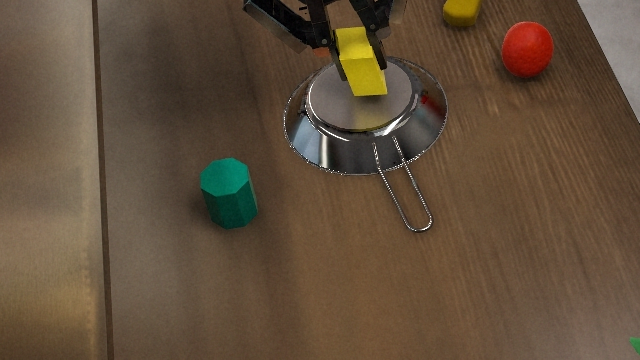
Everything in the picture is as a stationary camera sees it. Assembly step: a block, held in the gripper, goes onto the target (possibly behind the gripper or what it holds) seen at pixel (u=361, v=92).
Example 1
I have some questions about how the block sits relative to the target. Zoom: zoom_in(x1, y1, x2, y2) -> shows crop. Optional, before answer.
zoom_in(250, 0, 450, 200)
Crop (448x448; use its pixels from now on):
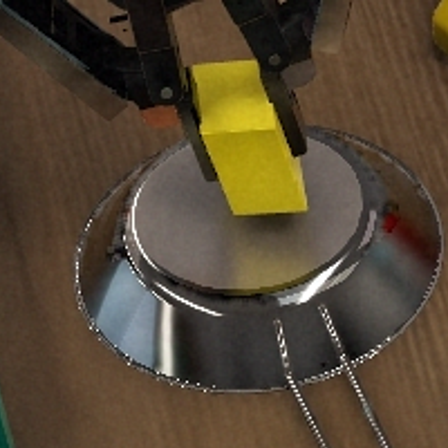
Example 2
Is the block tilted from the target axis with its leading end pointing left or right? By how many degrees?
10 degrees right
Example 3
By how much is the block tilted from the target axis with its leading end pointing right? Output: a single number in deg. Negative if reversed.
10
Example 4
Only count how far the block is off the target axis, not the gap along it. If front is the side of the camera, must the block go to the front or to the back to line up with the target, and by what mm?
To the front, 2.5 mm.
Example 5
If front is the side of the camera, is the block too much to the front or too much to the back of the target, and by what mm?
Too much to the back, 2.5 mm.
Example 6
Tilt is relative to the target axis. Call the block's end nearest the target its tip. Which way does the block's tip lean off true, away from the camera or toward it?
Toward
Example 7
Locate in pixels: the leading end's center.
(265, 178)
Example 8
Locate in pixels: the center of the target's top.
(250, 206)
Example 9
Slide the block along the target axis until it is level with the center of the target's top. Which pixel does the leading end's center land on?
(268, 199)
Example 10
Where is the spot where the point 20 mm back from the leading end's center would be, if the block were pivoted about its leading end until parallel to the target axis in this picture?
(260, 138)
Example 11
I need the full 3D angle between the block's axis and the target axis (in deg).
11
